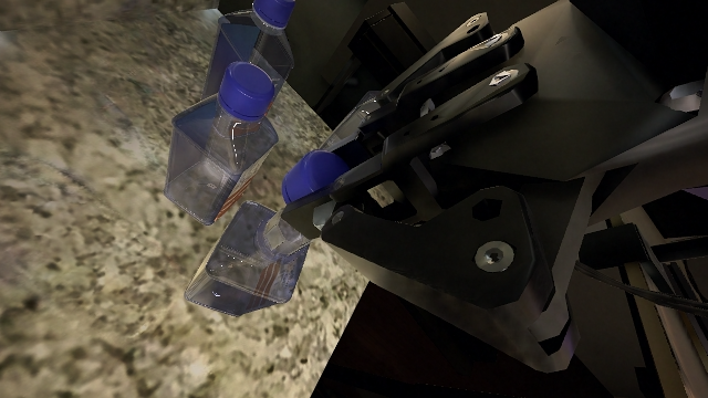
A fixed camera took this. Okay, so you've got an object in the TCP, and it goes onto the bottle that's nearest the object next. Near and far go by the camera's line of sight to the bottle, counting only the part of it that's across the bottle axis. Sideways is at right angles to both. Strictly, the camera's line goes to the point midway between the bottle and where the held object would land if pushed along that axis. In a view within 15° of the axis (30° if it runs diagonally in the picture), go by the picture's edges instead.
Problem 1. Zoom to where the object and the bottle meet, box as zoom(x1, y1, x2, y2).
zoom(240, 140, 390, 290)
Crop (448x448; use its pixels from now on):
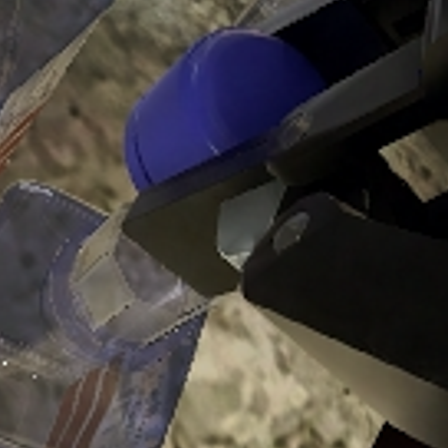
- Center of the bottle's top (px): (173, 253)
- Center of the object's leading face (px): (206, 159)
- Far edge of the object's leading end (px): (255, 119)
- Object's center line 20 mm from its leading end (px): (265, 109)
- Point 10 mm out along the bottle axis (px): (197, 235)
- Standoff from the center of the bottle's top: 14 mm
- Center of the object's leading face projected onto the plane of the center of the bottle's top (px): (173, 189)
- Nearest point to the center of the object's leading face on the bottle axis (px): (207, 227)
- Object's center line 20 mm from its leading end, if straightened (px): (261, 108)
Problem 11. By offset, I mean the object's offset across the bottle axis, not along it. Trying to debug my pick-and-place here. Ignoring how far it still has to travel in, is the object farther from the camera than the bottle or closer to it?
Farther
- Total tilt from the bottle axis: 2°
